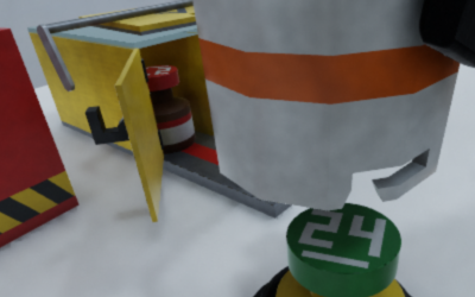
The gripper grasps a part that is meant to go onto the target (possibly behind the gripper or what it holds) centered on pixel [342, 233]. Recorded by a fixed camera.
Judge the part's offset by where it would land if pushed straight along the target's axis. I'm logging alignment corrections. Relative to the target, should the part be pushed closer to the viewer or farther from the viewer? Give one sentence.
It should be pushed closer to the viewer.

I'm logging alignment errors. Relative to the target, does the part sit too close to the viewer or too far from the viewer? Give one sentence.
It sits too far from the viewer.

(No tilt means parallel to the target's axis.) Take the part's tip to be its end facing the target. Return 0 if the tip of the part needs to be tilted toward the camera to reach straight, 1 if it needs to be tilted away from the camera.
0

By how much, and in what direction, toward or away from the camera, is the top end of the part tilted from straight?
3° toward the camera

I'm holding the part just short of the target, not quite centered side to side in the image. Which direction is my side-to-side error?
Leftward.

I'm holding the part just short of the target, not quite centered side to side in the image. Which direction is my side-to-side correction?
Rightward.
